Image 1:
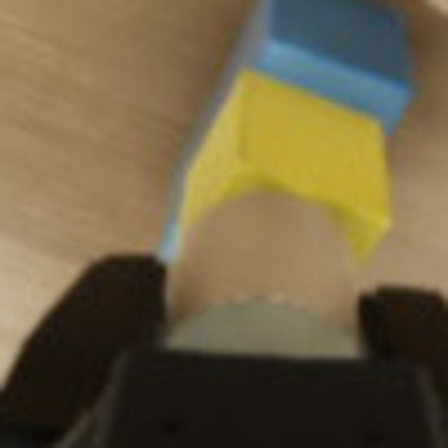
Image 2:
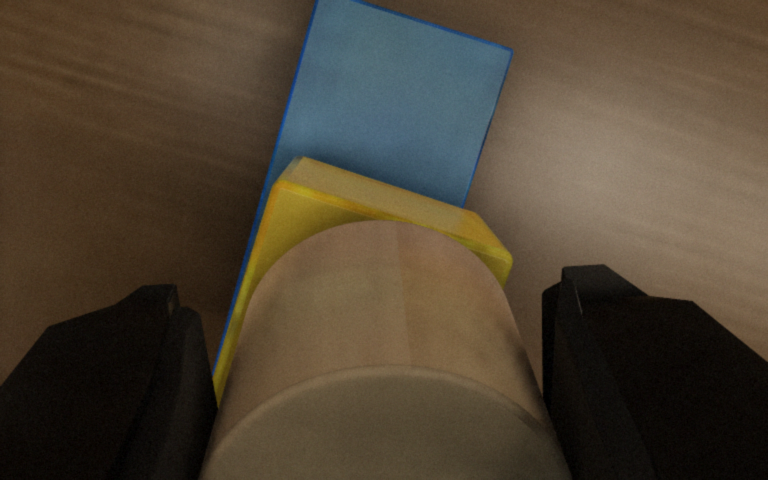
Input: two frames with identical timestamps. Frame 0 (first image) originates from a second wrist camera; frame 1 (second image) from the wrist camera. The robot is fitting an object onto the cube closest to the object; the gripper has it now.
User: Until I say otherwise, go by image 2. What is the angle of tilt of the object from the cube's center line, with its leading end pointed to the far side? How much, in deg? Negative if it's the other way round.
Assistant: -10
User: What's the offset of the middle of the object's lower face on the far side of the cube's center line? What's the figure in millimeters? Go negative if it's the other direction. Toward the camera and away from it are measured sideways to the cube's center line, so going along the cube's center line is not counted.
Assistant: 0
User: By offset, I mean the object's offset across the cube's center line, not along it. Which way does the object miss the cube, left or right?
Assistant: right
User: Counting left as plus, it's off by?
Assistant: -2 mm
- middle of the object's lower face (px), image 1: (263,265)
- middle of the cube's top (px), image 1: (278,251)
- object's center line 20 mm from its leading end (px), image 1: (260,337)
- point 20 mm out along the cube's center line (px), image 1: (273,336)
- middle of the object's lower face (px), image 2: (378,343)
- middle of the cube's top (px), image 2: (357,334)
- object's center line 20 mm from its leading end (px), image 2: (383,456)
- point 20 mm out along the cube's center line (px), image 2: (357,404)
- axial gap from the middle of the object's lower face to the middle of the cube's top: 4 mm
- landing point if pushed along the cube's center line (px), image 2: (378,332)
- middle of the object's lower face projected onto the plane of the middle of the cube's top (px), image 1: (264,250)
